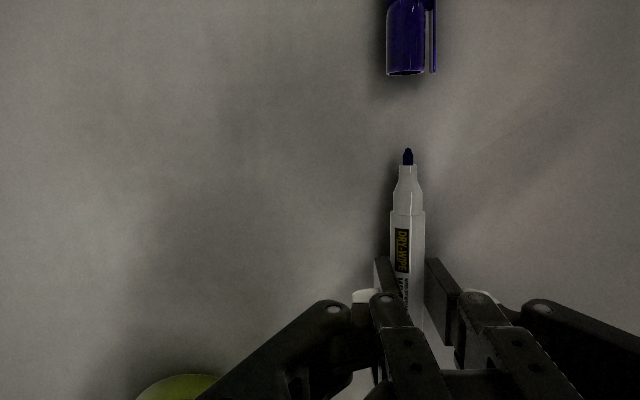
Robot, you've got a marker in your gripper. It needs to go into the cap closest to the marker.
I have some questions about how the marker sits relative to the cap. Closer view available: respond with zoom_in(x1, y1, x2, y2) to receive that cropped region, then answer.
zoom_in(300, 20, 520, 240)
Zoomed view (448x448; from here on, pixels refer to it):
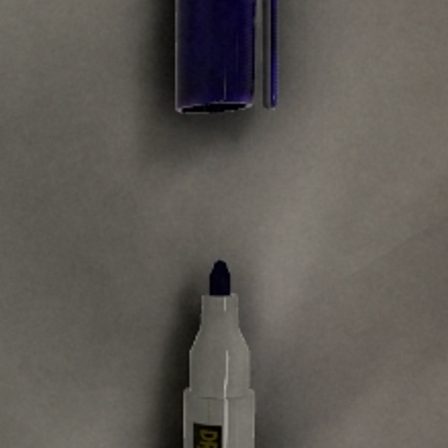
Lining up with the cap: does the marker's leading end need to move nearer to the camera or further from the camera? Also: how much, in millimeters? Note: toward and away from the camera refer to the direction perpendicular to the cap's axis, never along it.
Unclear from this view: somewhere between 5.0 mm nearer and 9.0 mm further. I'd look again from closer, or from another side.
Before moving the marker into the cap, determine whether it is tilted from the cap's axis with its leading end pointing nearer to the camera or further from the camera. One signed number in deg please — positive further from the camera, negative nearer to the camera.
+1
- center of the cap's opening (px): [213, 107]
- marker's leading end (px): [220, 259]
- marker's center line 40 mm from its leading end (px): [218, 442]
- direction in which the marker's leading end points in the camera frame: [-0.04, -0.98, -0.19]
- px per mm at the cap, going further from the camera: 0.7
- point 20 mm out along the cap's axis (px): [212, 208]
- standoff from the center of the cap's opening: 30.6 mm
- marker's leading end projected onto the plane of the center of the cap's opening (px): [222, 106]
